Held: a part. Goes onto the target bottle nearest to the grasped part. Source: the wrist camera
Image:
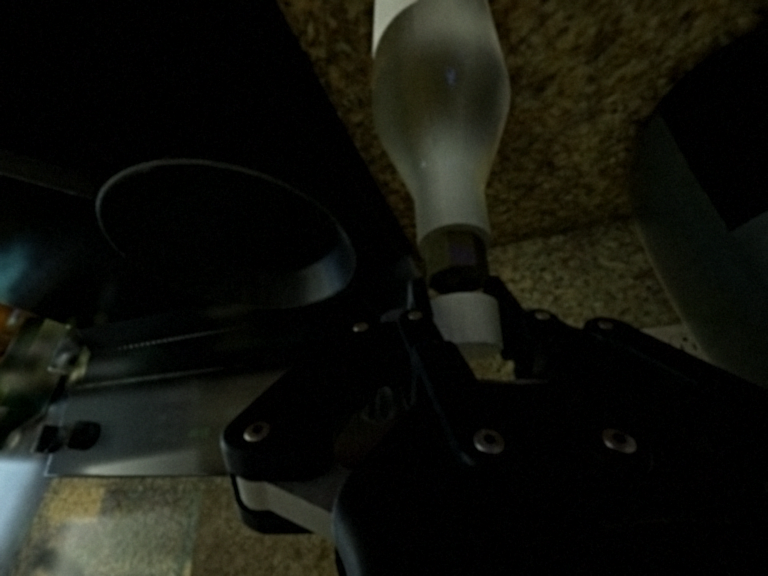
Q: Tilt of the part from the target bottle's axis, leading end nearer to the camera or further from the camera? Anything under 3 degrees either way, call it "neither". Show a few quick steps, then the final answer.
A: If it were straight, the part would be seen about 64° from end-on
It's seen about 68° from end-on
Its tail end leans 68 - 64 = 4° further from the camera, so its leading end points nearer to the camera
So: Nearer
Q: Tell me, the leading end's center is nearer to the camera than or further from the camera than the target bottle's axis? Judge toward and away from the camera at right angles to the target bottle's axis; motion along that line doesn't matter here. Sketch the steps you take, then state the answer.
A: Leading end at [459, 307], target bottle at [457, 281]
Gap along the axis ≈ 6.3 mm
Pushed straight on, it lands at [458, 294]
Its miss has a component of 13.3 px further from the camera
Scale that way ≈ 1.17 px/mm
Offset = 13.3 / 1.17 = 11.4 mm
So: Further
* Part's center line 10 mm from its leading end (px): [462, 330]
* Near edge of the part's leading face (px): [457, 293]
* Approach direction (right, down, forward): [0.01, -0.87, 0.50]
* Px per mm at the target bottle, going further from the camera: 1.3
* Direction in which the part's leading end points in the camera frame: [-0.01, -0.90, 0.43]
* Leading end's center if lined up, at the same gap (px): [459, 295]
